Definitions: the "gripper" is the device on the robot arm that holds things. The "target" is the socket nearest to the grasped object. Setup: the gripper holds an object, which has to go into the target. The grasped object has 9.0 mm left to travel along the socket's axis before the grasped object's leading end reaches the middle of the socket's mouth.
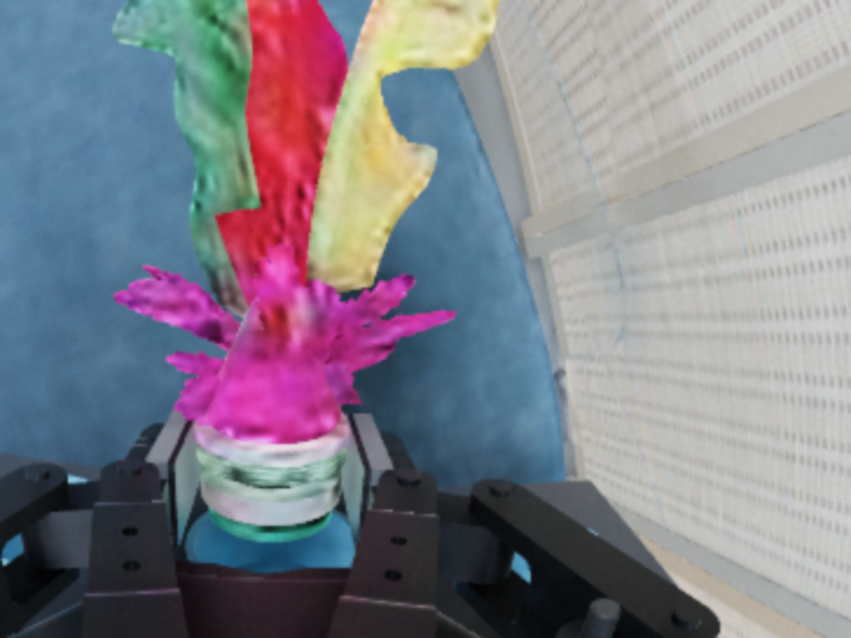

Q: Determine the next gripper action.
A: Tilt the object's back end 4 degrees toward the viewer, pivoting on its leading end. Move the object 2 mm to the right and 4 mm toward the viewer. Then push it straight in.
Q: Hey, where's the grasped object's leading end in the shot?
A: (270, 510)
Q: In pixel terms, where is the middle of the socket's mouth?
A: (276, 542)
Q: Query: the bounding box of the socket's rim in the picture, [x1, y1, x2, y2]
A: [193, 499, 358, 597]
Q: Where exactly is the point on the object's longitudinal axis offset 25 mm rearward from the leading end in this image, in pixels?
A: (272, 428)
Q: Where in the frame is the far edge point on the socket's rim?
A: (277, 499)
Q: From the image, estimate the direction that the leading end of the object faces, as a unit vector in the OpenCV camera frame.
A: [-0.04, 0.99, 0.14]
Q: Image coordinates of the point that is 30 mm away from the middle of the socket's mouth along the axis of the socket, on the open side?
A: (279, 451)
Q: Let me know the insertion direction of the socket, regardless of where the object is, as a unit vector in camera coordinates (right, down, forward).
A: [-0.04, 0.98, 0.21]
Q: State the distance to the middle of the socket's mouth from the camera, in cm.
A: 16.5 cm
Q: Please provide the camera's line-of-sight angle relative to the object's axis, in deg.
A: 60 degrees
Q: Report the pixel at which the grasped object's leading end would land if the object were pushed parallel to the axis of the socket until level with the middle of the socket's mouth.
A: (269, 535)
